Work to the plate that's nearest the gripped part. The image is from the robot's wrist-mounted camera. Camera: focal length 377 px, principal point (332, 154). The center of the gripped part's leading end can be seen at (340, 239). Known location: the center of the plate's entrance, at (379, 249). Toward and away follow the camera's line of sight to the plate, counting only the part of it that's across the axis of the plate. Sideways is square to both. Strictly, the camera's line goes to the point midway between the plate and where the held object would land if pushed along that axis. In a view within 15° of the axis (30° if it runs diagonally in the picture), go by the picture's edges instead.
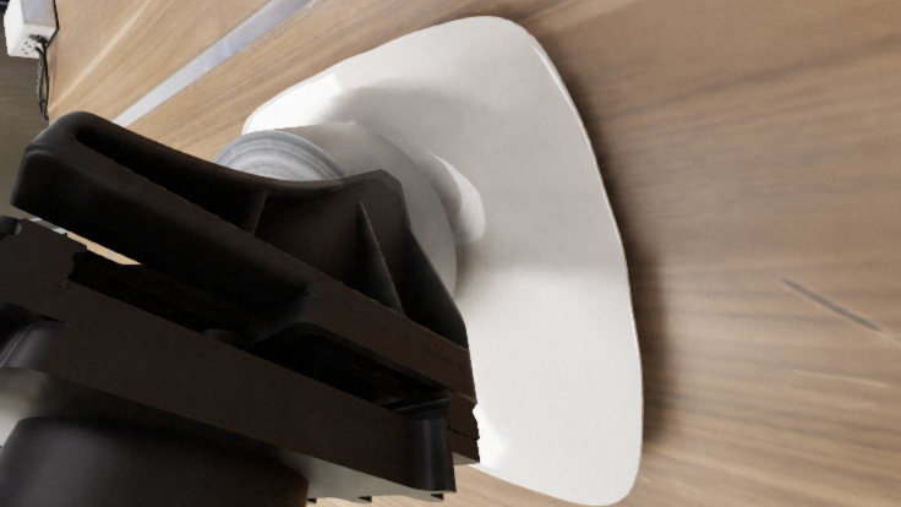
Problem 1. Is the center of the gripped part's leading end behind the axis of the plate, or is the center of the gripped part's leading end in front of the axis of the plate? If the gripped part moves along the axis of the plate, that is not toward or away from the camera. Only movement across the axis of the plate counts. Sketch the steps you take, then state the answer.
Leading end at (340, 239), plate at (379, 249)
Gap along the axis ≈ 4.8 mm
Pushed straight in, it lands at (346, 237)
Its miss has a component of 25.8 px away from the viewer
Scale that way ≈ 1.32 px/mm
Offset = 25.8 / 1.32 = 19.5 mm
=> Behind
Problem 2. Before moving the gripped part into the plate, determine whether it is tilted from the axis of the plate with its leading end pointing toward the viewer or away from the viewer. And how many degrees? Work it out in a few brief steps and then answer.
Leading end at (340, 239)
10 mm back along its center line: (330, 245)
If it were straight, that would be at (329, 244)
The difference has a component of 0.4 px toward the viewer
At about 1.26 px/mm, that's 0.4 / 1.26 = 0.3 mm
Its tail end leans asin(0.3 / 10) = 2° that way, so its leading end points away from the viewer
=> Away, 2°
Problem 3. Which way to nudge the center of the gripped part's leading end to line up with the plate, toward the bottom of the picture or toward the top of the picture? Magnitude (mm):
Down, 13.8 mm
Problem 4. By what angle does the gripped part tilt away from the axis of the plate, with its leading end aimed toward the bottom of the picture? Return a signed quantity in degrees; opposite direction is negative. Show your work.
Leading end at (340, 239)
10 mm back along its center line: (330, 245)
If it were straight, that would be at (329, 244)
The difference has a component of 1.0 px toward the bottom of the picture
At about 1.83 px/mm, that's 1.0 / 1.83 = 0.5 mm
Its tail end leans asin(0.5 / 10) = 3° that way, so its leading end points toward the top of the picture
=> -3
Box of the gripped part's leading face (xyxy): [261, 123, 456, 356]
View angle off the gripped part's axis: 42°
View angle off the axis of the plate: 39°
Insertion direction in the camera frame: [0.66, -0.09, 0.75]
